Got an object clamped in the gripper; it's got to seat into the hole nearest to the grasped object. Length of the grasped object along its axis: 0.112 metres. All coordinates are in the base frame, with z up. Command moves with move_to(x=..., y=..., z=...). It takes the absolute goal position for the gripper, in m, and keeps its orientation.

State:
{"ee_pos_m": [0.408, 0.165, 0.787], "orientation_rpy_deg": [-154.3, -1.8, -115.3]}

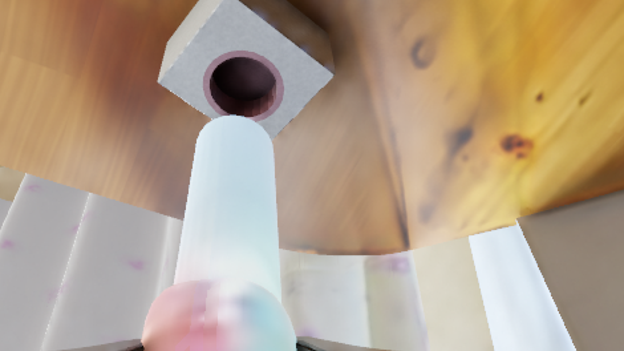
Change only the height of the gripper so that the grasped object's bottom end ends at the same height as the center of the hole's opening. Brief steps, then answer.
Now at [0.408, 0.165, 0.787]
Move by [0.000, 0.000, -0.051]
x: 0.408 + 0.000 = 0.408
y: 0.165 + 0.000 = 0.165
z: 0.787 - 0.051 = 0.736
Answer: move_to(x=0.408, y=0.165, z=0.736)
